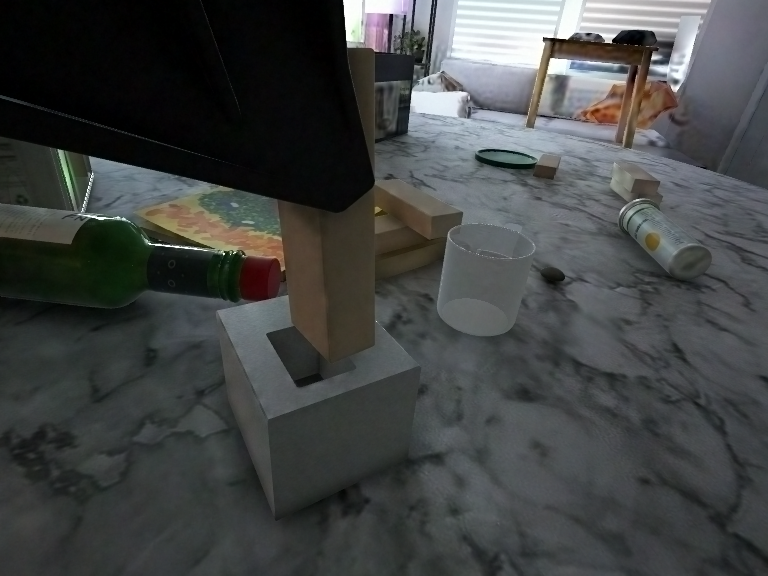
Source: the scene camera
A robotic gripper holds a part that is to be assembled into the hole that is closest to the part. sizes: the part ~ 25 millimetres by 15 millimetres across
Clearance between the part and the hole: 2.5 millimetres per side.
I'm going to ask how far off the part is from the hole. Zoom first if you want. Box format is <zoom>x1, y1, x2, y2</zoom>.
<zoom>190, 180, 490, 480</zoom>
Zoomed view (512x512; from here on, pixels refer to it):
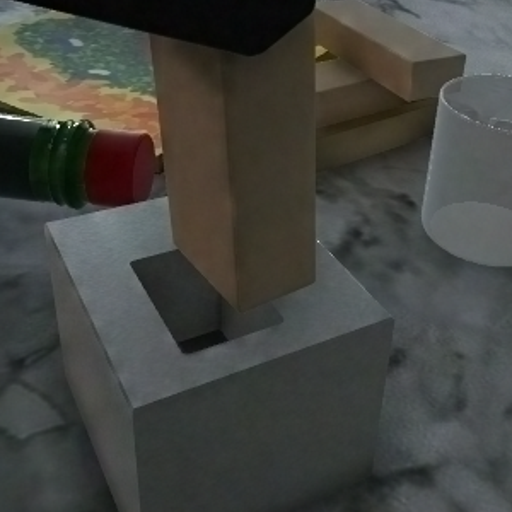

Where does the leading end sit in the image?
[241, 263]

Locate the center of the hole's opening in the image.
[204, 290]

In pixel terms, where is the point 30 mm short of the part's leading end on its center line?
[232, 105]

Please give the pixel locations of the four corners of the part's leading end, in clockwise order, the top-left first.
[171, 244], [243, 219], [317, 284], [239, 317]

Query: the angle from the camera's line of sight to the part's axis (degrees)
55°

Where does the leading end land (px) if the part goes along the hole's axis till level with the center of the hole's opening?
[240, 319]

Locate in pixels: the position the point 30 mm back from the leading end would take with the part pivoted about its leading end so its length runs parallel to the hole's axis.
[244, 106]

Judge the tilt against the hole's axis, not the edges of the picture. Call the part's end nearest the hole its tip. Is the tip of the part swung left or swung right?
It's swung right.

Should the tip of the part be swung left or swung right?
It should be swung left.

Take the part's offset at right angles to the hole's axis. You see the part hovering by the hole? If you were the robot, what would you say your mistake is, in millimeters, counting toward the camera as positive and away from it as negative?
+8.6 mm

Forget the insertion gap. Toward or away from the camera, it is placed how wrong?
Too much toward the camera

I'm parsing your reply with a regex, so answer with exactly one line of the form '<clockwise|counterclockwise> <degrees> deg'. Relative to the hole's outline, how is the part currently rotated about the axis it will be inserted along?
counterclockwise 5 deg

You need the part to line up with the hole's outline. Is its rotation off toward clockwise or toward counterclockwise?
It's off toward counterclockwise.
